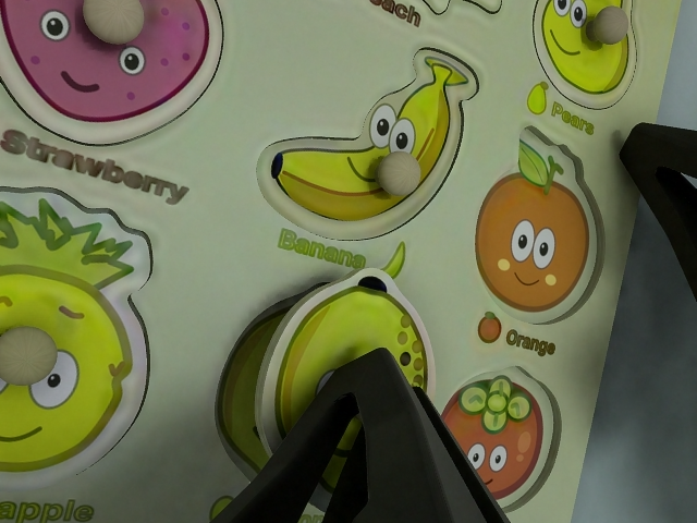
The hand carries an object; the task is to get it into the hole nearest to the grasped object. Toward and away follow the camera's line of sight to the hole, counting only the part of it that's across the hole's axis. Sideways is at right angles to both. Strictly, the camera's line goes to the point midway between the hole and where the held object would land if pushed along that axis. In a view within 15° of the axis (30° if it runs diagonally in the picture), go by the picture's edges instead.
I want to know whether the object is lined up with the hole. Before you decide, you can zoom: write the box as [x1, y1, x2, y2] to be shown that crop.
[150, 113, 560, 523]
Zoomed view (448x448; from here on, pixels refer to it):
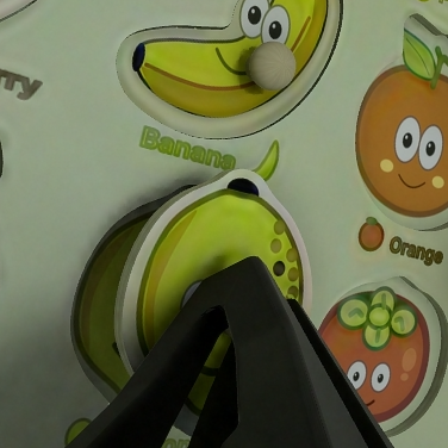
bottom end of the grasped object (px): (216, 300)
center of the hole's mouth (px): (171, 305)
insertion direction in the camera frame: [-0.49, -0.06, 0.87]
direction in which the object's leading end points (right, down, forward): [-0.55, 0.02, 0.84]
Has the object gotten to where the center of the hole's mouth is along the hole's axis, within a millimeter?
no
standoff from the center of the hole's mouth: 19 mm
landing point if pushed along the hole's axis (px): (178, 282)
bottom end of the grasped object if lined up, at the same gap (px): (208, 325)
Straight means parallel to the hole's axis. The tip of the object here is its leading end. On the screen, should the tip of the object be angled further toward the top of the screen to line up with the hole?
Yes
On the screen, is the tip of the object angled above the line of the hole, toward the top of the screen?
No
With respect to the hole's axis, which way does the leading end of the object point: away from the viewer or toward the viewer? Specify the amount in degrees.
1.3 degrees toward
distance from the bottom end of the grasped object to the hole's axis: 6 mm
